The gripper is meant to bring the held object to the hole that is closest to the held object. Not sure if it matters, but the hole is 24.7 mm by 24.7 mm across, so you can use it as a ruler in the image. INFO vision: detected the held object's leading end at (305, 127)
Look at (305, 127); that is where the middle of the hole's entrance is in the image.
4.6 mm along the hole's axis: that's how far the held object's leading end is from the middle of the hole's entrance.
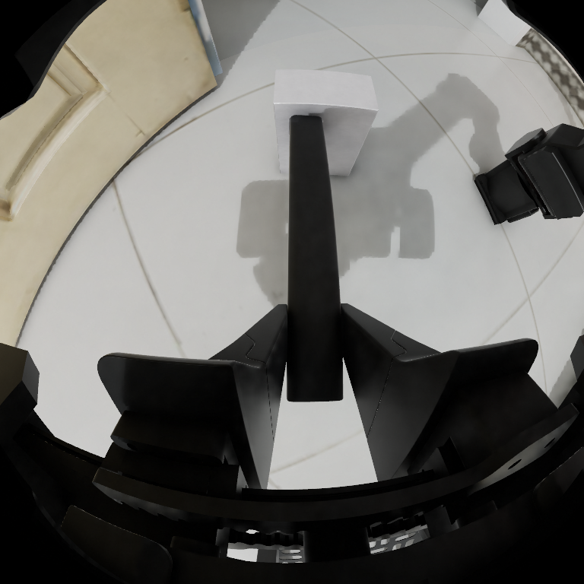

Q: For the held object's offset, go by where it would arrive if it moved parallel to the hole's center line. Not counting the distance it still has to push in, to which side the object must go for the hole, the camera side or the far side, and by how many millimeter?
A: To the far side, 5.6 mm.

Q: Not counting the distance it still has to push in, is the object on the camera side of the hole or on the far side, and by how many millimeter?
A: On the camera side, 5.6 mm.

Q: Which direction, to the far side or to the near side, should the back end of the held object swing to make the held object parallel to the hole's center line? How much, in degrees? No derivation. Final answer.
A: 17° to the far side

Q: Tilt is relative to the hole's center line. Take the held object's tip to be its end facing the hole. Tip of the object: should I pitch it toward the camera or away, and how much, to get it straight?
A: Toward, 17°

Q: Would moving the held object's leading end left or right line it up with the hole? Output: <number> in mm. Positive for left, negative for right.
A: 0.2

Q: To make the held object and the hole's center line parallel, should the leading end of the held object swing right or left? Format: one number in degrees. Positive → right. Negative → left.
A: 1

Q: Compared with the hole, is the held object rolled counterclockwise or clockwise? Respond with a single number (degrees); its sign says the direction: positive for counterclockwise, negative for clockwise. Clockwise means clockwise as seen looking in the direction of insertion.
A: -2

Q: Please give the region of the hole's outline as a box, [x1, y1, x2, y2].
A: [288, 116, 323, 137]

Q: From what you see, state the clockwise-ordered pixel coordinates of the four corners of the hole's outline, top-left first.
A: (288, 116), (323, 117), (320, 137), (288, 136)

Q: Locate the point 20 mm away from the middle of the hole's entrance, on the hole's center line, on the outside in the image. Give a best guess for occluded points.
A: (305, 148)

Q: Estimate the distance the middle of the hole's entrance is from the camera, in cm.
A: 20.0 cm

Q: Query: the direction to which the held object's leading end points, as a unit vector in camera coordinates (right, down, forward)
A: [0.00, -0.95, 0.32]

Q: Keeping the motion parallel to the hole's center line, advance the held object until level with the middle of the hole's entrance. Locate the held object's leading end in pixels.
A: (305, 122)
